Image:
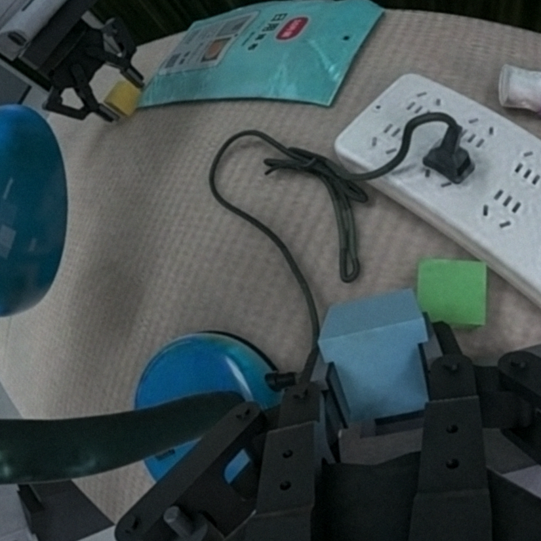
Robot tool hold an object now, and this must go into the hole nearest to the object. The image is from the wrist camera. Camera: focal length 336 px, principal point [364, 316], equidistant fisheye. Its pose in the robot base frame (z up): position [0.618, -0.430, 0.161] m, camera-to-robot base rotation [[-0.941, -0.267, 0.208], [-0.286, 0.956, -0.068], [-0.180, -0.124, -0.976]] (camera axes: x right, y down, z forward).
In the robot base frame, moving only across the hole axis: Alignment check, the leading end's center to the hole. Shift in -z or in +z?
-z
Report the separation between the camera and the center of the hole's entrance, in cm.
15.3 cm
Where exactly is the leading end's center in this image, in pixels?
[390, 389]
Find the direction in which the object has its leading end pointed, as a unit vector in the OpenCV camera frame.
[0.23, 0.90, 0.36]
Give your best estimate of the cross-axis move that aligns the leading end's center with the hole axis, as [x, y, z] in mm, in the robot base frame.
[-0.4, -4.2, -7.1]
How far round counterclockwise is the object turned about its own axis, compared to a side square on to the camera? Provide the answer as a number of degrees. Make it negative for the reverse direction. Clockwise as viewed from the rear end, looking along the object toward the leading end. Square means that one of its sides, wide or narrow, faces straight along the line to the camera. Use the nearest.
-4.9
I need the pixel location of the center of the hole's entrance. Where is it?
[403, 406]
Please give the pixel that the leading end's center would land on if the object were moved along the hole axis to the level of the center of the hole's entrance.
[398, 417]
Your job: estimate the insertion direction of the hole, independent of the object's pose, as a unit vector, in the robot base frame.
[-0.42, 0.79, -0.45]
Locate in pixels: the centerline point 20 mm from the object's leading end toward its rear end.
[380, 347]
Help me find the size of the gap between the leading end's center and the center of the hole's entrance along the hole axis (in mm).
14.7
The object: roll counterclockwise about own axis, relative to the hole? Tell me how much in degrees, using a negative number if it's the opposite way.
+2.5
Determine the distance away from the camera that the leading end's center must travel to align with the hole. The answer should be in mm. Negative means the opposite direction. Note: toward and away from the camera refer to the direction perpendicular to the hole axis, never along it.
+7.6
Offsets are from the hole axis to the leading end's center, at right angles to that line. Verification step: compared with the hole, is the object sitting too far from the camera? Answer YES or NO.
NO
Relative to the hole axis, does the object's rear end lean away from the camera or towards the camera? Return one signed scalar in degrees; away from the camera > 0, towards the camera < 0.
-4.0
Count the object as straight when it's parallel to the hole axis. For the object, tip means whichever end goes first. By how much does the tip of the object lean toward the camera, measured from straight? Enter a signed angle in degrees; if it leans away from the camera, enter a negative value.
-4.0°
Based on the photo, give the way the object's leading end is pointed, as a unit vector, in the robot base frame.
[-0.39, 0.77, -0.51]
